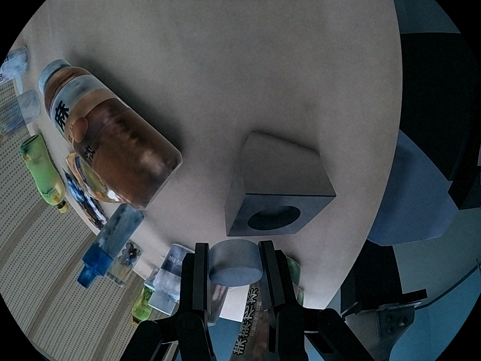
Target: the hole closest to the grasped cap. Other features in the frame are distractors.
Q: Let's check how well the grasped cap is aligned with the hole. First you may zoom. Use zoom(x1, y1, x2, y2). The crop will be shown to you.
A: zoom(130, 120, 350, 340)
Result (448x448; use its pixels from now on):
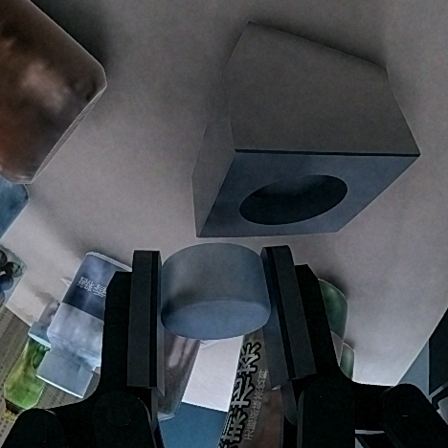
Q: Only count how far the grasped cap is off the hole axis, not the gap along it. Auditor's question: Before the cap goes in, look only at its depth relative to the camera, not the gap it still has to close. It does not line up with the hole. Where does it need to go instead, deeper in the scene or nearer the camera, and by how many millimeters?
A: Nearer the camera, 2 mm
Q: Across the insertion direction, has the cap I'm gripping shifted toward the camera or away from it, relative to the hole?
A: It has shifted away from the camera.
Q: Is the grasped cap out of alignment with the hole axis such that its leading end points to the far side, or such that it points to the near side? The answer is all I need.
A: Far side
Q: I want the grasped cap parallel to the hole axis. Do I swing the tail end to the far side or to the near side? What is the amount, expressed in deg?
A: Far side, 15°
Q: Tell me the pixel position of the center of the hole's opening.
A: x=294, y=202
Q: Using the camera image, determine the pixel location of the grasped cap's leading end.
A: x=212, y=269
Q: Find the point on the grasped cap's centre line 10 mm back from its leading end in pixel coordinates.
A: x=215, y=299
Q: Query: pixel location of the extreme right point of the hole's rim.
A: x=346, y=193
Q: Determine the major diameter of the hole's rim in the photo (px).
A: 110 px
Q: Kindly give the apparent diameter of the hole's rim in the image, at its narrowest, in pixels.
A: 45 px
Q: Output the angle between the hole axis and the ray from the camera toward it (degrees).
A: 66°
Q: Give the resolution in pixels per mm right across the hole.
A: 3.3
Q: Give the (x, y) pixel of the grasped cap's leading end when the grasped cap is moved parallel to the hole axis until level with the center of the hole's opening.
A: x=207, y=218
